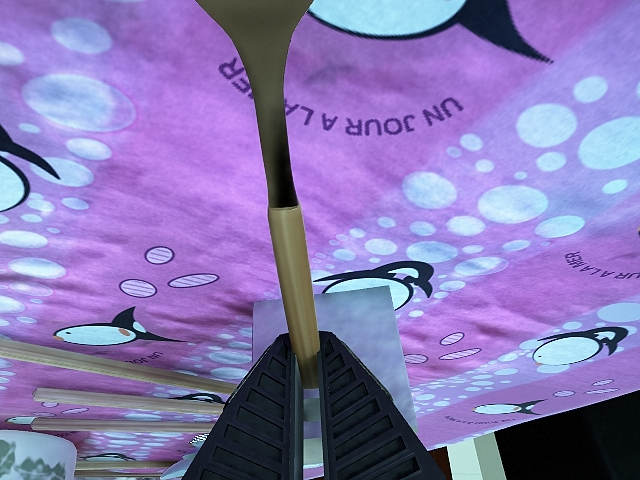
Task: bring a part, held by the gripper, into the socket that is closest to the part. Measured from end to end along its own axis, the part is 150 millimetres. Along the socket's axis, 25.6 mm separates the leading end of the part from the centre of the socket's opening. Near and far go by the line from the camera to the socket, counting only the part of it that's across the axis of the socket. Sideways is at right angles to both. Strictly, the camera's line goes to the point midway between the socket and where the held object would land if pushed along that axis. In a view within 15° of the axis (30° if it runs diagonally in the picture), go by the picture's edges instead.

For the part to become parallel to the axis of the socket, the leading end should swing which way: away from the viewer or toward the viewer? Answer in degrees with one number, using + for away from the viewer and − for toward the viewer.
1
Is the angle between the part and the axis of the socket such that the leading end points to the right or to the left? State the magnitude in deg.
left, 6°
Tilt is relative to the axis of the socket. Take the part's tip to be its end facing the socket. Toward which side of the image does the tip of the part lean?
Left
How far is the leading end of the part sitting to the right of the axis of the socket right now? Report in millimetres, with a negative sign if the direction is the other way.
3.6
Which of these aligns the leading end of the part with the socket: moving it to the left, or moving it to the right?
left
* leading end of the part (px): (312, 384)
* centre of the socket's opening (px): (312, 409)
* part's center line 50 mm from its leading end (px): (298, 293)
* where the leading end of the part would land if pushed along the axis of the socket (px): (322, 407)
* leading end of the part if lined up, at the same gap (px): (300, 386)
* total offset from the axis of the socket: 3.8 mm
